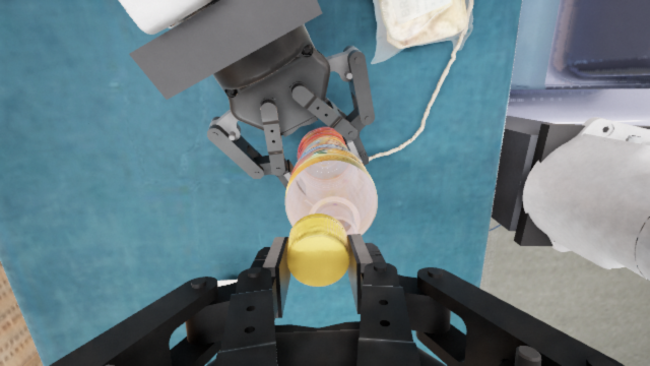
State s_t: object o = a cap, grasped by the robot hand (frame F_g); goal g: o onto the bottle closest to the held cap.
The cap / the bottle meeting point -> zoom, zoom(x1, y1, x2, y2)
zoom(270, 170, 400, 300)
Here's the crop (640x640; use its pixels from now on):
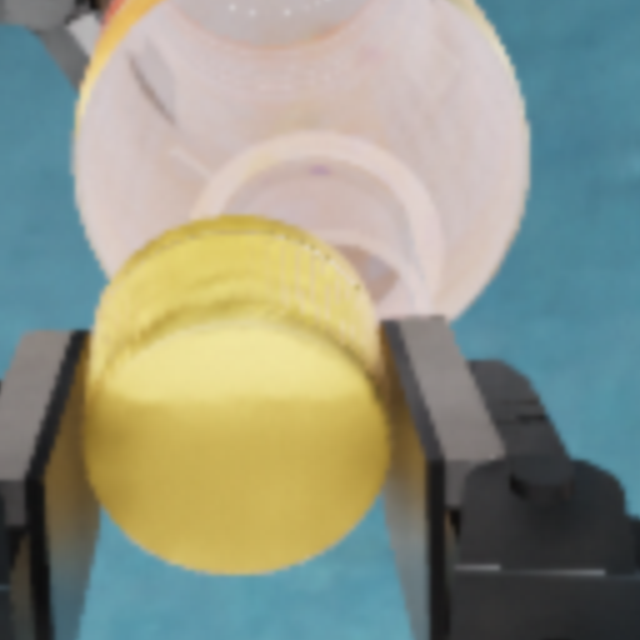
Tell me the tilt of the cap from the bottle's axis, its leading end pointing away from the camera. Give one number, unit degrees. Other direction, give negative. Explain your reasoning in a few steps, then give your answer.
If it were straight, the cap would be seen about 28° from end-on
It's seen about 30° from end-on
Its tail end leans 30 - 28 = 2° away from the camera, so its leading end points towards the camera
Answer: -2
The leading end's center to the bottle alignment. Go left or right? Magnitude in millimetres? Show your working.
Leading end at (235, 344), bottle at (322, 331)
Gap along the axis ≈ 7.3 mm
Pushed straight on, it lands at (235, 313)
Its miss has a component of 86.0 px left
Scale that way ≈ 8.91 px/mm
Offset = 86.0 / 8.91 = 9.7 mm
Answer: 9.7 mm right
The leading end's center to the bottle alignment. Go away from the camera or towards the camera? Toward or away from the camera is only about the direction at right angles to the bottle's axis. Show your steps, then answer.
Leading end at (235, 344), bottle at (322, 331)
Gap along the axis ≈ 7.3 mm
Pushed straight on, it lands at (235, 313)
Its miss has a component of 22.3 px towards the camera
Scale that way ≈ 8.01 px/mm
Offset = 22.3 / 8.01 = 2.8 mm
Answer: Away
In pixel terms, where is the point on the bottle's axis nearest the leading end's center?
(326, 363)
